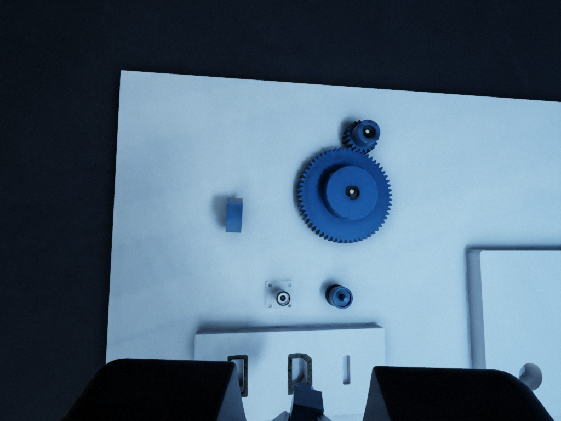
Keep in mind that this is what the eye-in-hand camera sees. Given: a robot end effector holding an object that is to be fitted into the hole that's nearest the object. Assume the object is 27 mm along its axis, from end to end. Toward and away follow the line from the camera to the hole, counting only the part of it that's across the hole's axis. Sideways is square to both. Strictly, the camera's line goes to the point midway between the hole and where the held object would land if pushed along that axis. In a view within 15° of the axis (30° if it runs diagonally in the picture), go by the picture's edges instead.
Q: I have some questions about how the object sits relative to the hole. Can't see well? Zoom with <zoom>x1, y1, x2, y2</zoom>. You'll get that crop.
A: <zoom>240, 311, 350, 421</zoom>
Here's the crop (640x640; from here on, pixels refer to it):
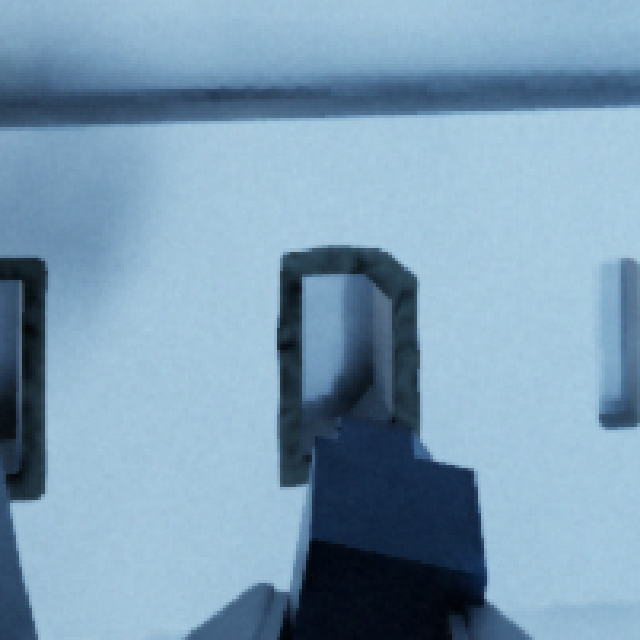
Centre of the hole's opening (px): [349, 365]
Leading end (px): [370, 529]
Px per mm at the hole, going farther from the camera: 9.8
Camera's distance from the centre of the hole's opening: 23.1 cm
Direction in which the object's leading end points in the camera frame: [0.07, 0.07, 1.00]
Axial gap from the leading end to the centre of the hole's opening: 48.5 mm
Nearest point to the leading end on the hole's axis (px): [474, 584]
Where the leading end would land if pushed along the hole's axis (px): [269, 322]

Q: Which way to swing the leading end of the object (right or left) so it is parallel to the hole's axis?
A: Left

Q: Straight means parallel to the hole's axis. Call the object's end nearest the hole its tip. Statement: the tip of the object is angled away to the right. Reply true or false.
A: true

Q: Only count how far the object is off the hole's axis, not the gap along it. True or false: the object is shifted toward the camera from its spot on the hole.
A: True

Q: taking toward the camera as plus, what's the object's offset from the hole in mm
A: +8.1 mm
